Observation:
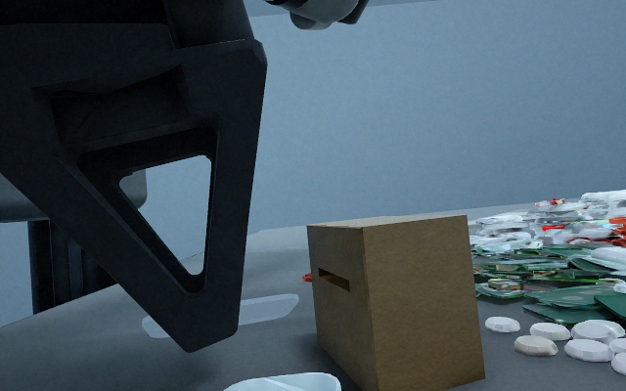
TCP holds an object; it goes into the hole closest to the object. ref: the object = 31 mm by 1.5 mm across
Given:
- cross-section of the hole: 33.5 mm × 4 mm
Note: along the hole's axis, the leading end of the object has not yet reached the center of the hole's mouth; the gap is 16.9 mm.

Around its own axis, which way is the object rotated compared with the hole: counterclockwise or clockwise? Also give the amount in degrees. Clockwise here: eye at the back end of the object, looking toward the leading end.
Counterclockwise, 26°
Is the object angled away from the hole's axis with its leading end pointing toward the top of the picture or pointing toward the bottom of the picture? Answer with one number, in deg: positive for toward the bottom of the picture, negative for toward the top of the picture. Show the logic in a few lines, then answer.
Leading end at [293, 305]
30 mm back along its center line: [204, 320]
If it were straight, that would be at [204, 321]
The difference has a component of 1.7 px toward the top of the picture
At about 3.23 px/mm, that's 1.7 / 3.23 = 0.5 mm
Its back end leans asin(0.5 / 30) = 1° that way, so its leading end points toward the bottom of the picture
So: +1
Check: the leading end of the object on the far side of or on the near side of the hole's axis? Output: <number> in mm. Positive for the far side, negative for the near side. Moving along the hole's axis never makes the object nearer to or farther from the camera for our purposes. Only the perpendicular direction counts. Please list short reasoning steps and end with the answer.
Leading end at [293, 305], hole at [332, 278]
Gap along the axis ≈ 16.9 mm
Pushed straight in, it lands at [338, 297]
Its miss has a component of 2.7 px to the near side
Scale that way ≈ 0.87 px/mm
Offset = 2.7 / 0.87 = 3.1 mm
So: -3.1
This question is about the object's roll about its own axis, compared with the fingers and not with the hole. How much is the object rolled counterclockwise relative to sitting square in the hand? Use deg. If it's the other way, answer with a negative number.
+27
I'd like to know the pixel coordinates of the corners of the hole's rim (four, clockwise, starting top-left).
[318, 267], [348, 280], [350, 292], [319, 276]
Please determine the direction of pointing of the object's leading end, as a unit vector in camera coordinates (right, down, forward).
[0.95, -0.06, 0.31]
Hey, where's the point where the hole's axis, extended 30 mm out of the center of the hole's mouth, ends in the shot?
[252, 291]
